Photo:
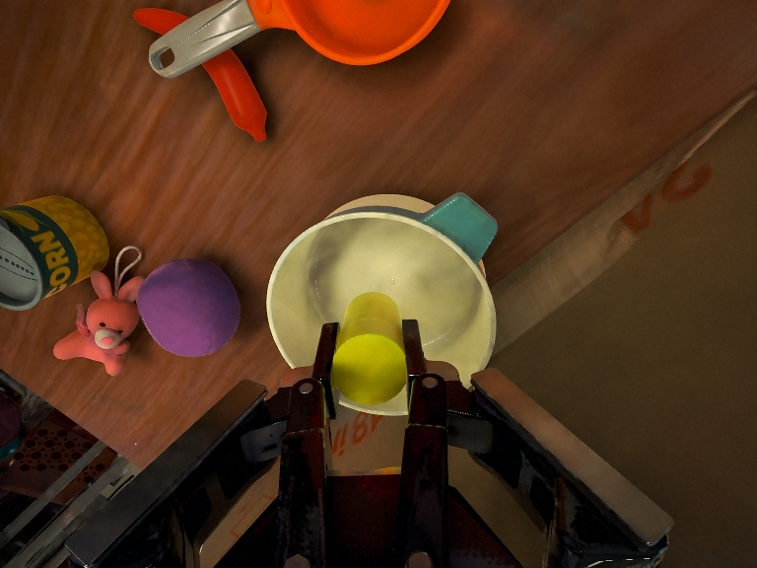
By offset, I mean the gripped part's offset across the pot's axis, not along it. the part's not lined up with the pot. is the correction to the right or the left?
to the right
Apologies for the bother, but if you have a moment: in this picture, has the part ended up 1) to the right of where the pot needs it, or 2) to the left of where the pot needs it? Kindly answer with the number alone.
2
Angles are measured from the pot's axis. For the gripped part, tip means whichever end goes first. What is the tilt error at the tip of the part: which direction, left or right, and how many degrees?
Left, 6°
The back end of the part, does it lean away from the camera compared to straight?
No
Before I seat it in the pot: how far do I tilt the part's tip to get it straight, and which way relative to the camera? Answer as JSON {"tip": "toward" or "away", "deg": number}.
{"tip": "toward", "deg": 14}
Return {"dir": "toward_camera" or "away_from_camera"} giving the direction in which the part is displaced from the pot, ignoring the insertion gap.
{"dir": "toward_camera"}
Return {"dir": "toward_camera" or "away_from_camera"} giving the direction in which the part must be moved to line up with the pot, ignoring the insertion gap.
{"dir": "away_from_camera"}
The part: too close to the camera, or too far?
Too close
